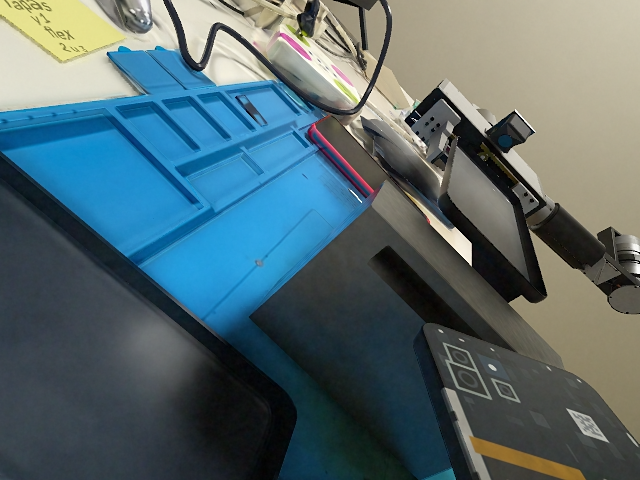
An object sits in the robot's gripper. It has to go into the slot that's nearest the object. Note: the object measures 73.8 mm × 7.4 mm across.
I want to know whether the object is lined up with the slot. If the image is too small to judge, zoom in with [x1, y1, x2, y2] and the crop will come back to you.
[250, 90, 640, 480]
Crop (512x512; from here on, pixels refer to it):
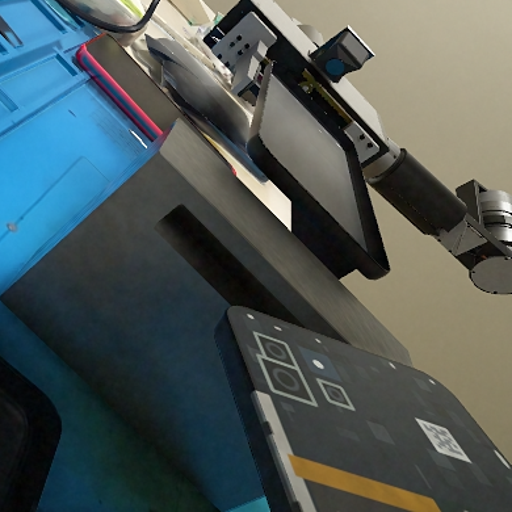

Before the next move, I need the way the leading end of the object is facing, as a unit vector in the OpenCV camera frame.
[-0.01, -0.43, 0.90]

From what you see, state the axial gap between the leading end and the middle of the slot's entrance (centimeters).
2.06 cm

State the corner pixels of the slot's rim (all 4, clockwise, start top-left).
[151, 226], [181, 202], [352, 374], [317, 391]

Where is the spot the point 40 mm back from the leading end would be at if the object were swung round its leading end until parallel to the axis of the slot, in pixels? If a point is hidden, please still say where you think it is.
[341, 463]

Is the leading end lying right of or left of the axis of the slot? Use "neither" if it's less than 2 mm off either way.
right

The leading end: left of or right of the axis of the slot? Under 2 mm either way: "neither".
right

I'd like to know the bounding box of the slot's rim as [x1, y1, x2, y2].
[151, 202, 352, 391]

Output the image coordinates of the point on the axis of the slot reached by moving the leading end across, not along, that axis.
[248, 339]

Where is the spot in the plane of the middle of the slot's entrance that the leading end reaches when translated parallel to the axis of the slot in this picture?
[322, 306]

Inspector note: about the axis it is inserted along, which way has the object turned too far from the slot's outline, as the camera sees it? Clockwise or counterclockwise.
counterclockwise

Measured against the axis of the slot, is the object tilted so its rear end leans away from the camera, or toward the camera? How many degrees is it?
away, 4°

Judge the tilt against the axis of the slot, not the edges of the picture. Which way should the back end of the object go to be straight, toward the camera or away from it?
Toward the camera, by 4°.

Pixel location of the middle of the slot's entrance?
[251, 300]

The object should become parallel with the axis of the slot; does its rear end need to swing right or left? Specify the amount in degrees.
left, 18°

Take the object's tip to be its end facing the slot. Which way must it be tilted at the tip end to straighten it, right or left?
right

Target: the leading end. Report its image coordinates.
[327, 348]
